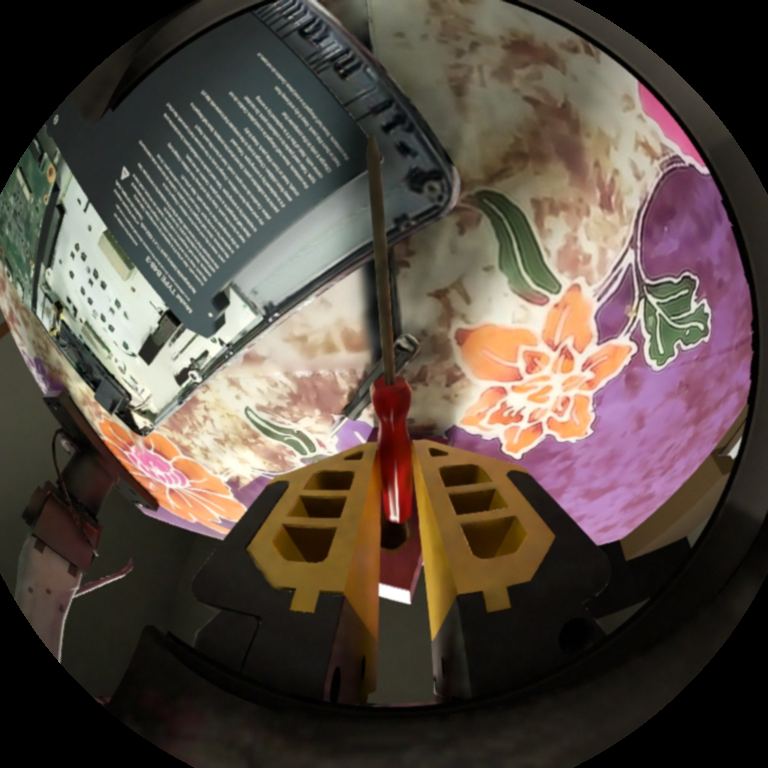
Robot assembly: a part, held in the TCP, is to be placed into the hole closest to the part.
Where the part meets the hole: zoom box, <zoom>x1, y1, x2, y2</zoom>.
<zoom>320, 440, 450, 570</zoom>
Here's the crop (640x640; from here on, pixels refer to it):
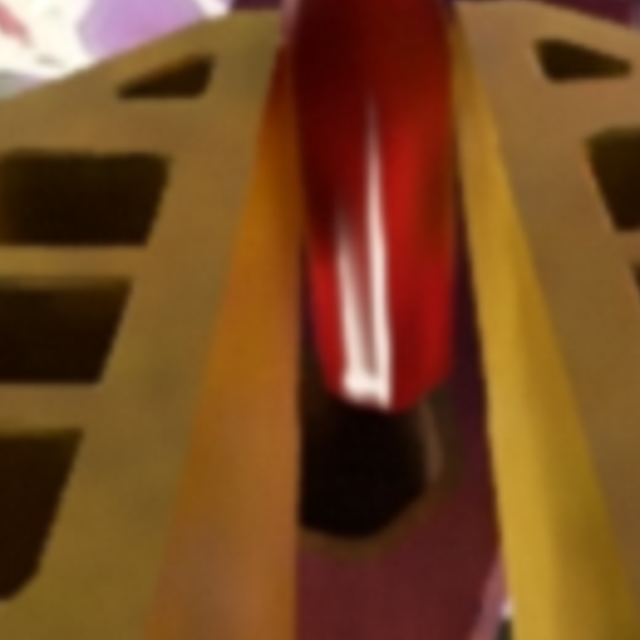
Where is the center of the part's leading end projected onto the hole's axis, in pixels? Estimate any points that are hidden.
(335, 406)
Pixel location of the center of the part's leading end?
(386, 375)
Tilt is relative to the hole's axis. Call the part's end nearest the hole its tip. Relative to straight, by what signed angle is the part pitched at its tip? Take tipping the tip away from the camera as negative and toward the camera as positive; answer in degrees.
+9.0°
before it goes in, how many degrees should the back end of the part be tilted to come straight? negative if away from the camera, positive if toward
+9.0°
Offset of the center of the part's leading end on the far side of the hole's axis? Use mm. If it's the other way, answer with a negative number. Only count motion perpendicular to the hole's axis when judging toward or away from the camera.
2.1
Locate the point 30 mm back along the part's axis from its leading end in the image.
(369, 105)
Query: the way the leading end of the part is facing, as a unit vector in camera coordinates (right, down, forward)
[0.07, 0.87, 0.49]
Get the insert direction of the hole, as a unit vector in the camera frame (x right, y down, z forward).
[0.09, 0.78, 0.62]
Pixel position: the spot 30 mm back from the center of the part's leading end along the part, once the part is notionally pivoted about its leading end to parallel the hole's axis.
(363, 164)
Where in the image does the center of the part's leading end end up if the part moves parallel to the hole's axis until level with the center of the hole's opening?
(391, 417)
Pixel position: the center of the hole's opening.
(342, 447)
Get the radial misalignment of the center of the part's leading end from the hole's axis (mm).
4.8 mm
